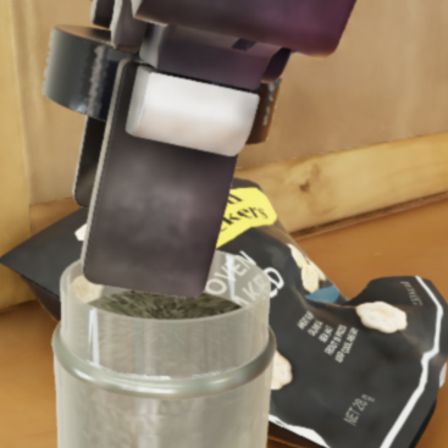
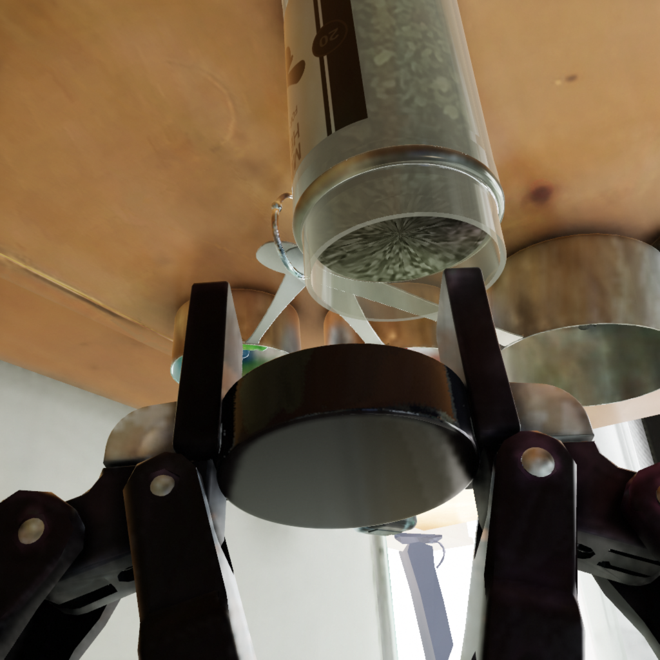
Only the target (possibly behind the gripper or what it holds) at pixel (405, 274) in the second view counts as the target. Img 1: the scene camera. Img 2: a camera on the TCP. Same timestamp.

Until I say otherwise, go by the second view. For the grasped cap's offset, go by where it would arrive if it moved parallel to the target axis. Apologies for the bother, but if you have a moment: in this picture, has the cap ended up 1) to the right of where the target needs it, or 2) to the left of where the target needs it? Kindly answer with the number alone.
2
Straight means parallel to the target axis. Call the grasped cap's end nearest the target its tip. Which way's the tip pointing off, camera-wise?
Away from the camera.
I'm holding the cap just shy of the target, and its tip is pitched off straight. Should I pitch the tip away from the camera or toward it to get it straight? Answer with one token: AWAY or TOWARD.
TOWARD
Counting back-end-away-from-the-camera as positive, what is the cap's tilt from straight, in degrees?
-10 degrees
